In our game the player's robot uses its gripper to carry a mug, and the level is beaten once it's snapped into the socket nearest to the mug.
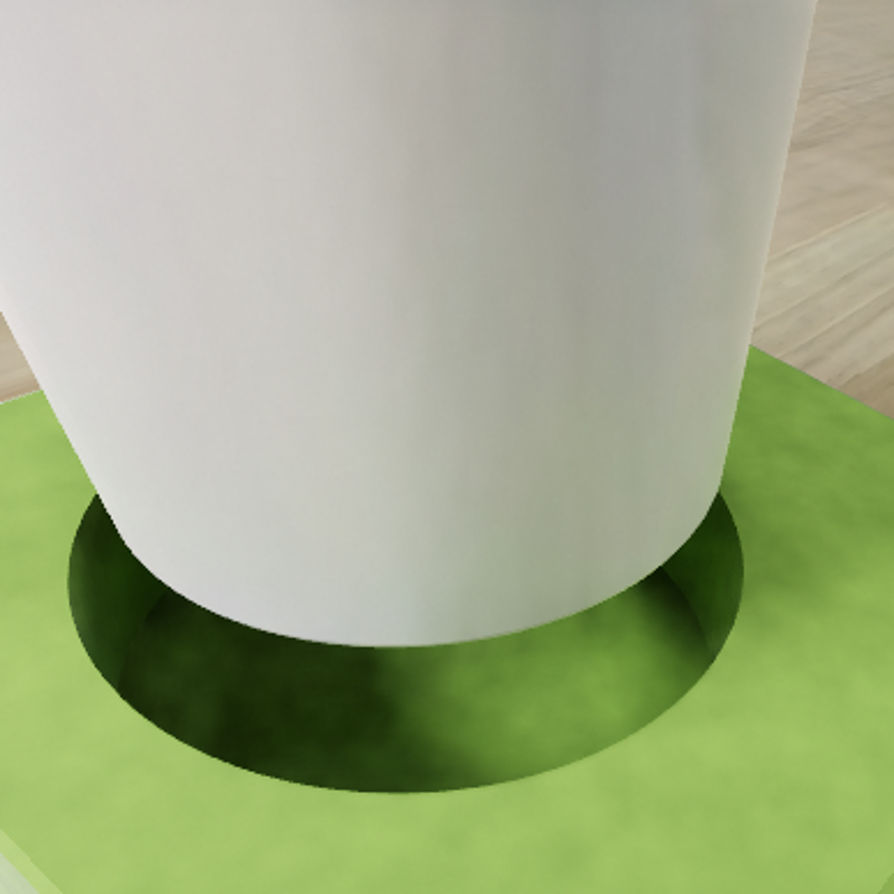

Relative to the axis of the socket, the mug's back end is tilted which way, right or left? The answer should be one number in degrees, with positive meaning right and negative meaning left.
-5
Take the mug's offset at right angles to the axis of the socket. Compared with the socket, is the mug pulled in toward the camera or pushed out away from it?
Pushed out
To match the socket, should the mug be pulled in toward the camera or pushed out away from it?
Pulled in
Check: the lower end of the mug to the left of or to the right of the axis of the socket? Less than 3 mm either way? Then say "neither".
neither
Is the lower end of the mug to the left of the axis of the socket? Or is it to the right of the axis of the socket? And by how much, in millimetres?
0 mm
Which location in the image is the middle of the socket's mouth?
(434, 529)
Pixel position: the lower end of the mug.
(436, 445)
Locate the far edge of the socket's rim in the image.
(431, 359)
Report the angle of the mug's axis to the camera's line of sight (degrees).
55 degrees
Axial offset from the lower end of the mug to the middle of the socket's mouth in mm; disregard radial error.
5 mm
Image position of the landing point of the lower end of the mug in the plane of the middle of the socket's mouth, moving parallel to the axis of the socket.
(437, 479)
